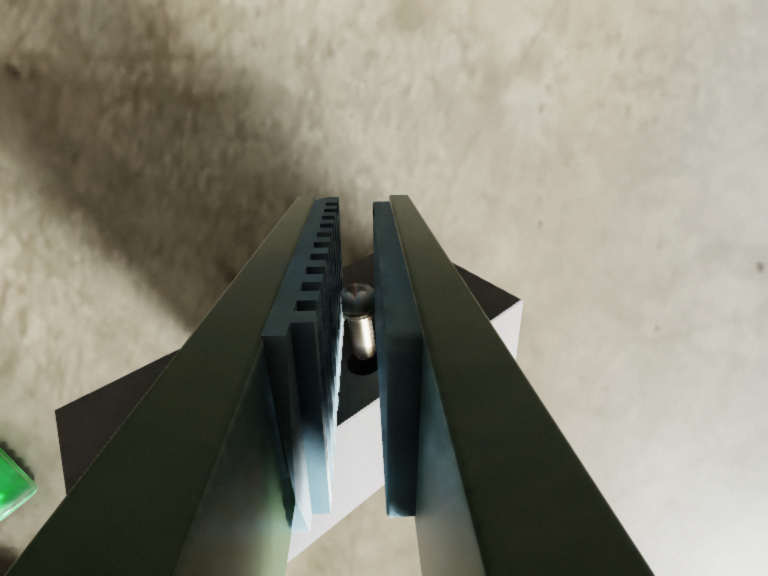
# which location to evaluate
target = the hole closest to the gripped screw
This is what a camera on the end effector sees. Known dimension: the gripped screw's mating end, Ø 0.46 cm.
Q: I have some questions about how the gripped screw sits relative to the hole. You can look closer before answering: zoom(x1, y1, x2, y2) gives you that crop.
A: zoom(300, 240, 450, 390)
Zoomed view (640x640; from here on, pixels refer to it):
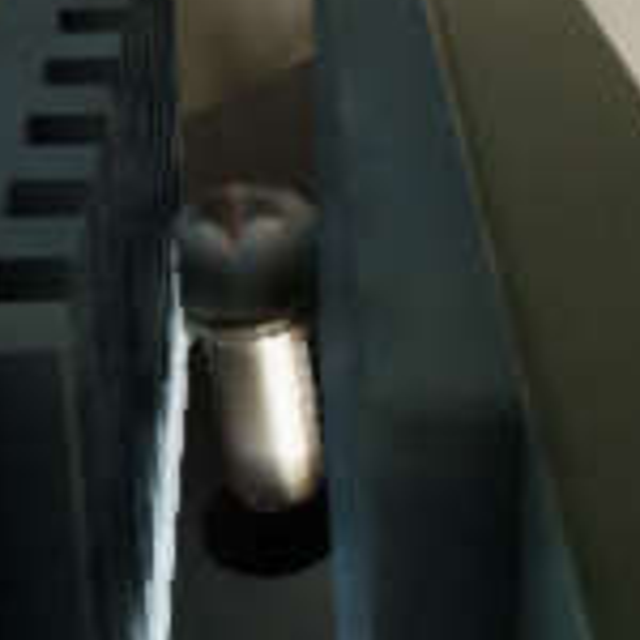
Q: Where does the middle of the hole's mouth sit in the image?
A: (273, 520)
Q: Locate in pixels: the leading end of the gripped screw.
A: (277, 479)
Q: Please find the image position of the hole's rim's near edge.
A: (283, 577)
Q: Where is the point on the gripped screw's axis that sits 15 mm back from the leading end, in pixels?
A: (237, 235)
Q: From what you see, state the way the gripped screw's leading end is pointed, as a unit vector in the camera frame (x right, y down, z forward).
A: [0.09, 0.80, 0.59]
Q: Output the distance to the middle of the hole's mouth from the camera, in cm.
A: 8.7 cm
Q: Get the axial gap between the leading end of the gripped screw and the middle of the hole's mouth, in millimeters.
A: 0.6 mm
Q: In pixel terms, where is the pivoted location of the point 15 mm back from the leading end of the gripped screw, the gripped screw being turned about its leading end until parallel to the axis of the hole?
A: (234, 238)
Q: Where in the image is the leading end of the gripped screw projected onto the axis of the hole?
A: (272, 511)
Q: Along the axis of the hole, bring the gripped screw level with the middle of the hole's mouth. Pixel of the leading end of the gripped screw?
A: (279, 489)
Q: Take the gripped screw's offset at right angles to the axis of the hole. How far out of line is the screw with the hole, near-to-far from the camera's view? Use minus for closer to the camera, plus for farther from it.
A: +2.0 mm
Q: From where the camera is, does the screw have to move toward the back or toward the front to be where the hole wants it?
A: front
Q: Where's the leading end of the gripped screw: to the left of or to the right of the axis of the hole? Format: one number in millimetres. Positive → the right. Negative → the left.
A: 0.5
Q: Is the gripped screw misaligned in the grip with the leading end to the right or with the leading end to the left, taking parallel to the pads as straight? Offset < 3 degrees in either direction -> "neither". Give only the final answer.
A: right
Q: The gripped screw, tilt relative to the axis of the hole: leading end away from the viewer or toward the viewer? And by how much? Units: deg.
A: toward, 1 degree
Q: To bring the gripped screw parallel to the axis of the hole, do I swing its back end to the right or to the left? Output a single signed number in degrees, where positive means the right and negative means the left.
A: -1
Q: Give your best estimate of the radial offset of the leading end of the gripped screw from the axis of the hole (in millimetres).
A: 2.1 mm
